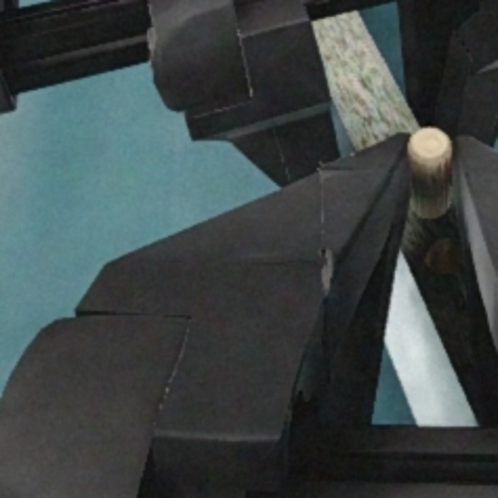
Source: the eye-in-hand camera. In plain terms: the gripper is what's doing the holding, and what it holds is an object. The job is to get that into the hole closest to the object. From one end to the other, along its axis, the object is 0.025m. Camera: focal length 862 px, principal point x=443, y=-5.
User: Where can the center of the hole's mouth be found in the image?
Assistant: x=446, y=255
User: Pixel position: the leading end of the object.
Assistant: x=430, y=204
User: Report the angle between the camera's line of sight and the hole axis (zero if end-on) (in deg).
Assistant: 37°
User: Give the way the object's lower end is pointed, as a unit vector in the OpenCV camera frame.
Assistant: [-0.01, 0.64, 0.76]
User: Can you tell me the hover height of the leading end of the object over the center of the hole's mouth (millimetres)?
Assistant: 3.2 mm
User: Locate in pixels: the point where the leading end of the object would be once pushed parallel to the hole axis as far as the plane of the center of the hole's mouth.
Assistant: x=430, y=215
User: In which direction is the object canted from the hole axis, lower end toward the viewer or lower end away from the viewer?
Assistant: away
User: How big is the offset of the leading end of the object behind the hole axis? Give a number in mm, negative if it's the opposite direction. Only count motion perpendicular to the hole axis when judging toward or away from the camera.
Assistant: 9.7
